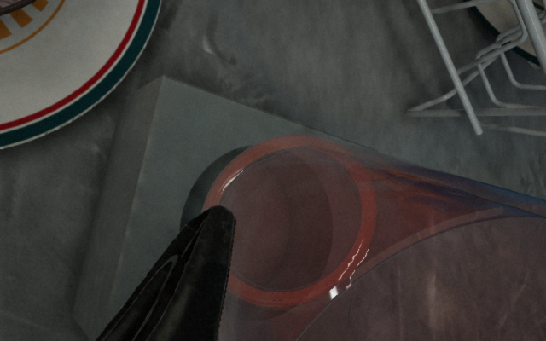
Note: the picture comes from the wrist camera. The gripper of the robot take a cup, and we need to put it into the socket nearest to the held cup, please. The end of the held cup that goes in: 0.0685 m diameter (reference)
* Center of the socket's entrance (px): (262, 231)
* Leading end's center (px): (290, 222)
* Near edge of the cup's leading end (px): (202, 204)
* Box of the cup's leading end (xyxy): [198, 132, 373, 304]
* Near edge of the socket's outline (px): (180, 221)
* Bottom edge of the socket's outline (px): (251, 320)
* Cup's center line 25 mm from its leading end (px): (317, 255)
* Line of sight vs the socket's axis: 30°
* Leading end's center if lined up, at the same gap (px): (311, 239)
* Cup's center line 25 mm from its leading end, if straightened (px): (337, 227)
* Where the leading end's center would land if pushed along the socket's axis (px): (243, 217)
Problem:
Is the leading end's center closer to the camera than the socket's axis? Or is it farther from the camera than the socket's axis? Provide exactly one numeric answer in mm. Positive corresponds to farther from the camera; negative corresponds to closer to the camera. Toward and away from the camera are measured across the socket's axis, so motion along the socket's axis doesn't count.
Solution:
-9.2
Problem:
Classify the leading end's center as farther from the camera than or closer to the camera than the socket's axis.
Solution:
Closer
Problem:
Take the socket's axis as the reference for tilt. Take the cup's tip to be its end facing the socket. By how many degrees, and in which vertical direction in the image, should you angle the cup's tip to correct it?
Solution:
20° down
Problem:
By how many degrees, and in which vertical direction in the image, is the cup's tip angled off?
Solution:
20° up
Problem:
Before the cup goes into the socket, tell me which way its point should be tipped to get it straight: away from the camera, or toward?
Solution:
Toward
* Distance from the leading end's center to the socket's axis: 10.3 mm
